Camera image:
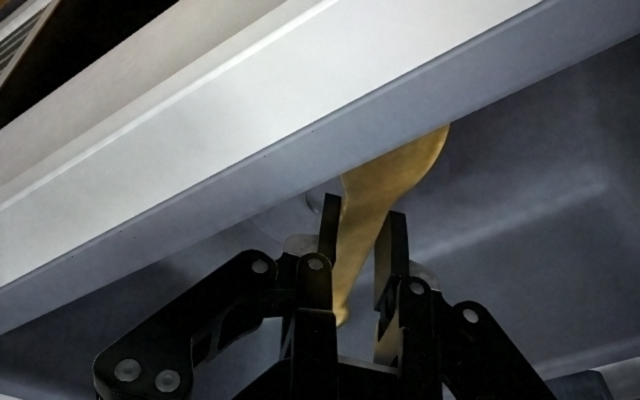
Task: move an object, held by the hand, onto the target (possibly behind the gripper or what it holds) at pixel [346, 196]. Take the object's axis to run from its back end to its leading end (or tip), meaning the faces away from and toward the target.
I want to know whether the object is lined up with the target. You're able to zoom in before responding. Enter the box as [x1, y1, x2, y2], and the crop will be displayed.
[100, 10, 490, 400]
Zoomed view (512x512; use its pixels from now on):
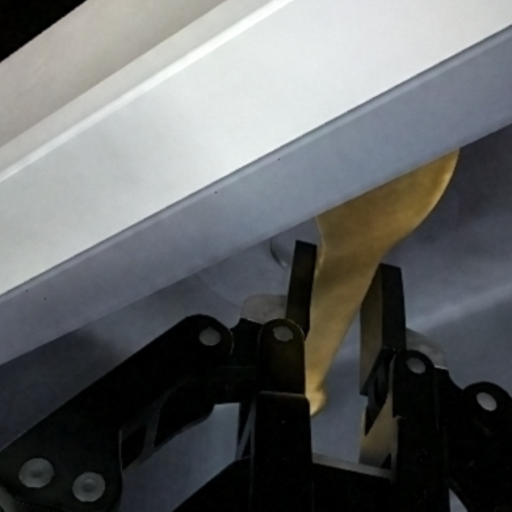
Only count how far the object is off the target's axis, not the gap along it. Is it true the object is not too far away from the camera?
No
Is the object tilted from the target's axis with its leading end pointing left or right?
left
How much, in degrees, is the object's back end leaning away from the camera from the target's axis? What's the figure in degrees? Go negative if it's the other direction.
-2
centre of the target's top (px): (323, 244)
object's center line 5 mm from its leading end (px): (332, 291)
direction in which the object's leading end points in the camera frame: [-0.16, -0.70, 0.70]
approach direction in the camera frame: [-0.09, -0.74, 0.66]
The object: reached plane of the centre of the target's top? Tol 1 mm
no
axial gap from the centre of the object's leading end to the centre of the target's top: 13 mm
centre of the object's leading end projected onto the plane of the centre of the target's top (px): (324, 252)
